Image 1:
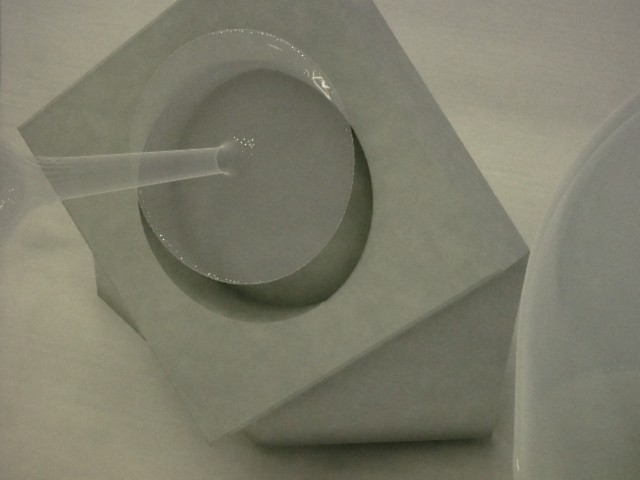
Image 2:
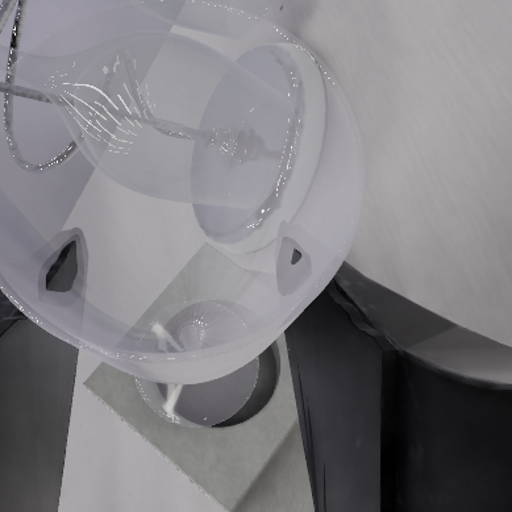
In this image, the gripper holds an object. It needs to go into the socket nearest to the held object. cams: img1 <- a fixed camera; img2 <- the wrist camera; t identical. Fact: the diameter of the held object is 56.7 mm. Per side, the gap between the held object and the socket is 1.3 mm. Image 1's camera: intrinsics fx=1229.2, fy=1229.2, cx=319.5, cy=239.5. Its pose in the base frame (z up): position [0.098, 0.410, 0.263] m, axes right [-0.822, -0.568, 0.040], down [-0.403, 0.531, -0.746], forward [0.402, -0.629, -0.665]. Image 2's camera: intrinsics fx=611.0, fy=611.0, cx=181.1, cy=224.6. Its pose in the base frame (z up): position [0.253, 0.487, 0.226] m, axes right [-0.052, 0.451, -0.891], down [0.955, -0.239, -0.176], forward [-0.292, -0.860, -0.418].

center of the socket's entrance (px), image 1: [250, 196]
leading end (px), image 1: [239, 158]
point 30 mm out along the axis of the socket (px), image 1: [192, 212]
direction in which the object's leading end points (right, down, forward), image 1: [0.43, -0.12, 0.90]
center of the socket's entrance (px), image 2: [216, 360]
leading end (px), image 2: [195, 361]
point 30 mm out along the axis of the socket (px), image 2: [216, 344]
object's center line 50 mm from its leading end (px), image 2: [192, 343]
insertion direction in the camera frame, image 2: [0.05, 0.43, 0.90]
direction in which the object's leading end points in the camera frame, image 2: [0.04, 0.35, 0.94]
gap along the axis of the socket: 8 mm
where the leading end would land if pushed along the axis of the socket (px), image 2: [196, 365]
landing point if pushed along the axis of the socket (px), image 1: [253, 155]
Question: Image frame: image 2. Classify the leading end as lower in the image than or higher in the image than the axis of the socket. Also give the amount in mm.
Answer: lower, 2 mm
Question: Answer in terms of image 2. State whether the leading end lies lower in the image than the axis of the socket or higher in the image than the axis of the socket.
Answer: lower
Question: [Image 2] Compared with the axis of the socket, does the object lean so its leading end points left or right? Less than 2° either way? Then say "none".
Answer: none
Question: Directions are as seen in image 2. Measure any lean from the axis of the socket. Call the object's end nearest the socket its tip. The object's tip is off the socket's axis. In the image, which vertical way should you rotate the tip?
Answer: Down
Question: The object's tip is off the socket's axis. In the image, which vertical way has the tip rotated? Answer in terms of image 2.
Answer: Up
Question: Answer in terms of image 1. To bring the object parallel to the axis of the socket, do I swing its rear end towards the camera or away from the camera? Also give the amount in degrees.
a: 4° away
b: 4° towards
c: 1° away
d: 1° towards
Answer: b
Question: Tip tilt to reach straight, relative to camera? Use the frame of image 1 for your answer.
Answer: 4° away from the camera.
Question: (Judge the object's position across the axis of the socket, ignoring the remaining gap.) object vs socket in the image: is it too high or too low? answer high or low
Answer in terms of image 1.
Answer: high
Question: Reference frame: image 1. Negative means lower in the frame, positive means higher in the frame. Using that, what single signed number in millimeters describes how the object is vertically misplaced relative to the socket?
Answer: +9 mm
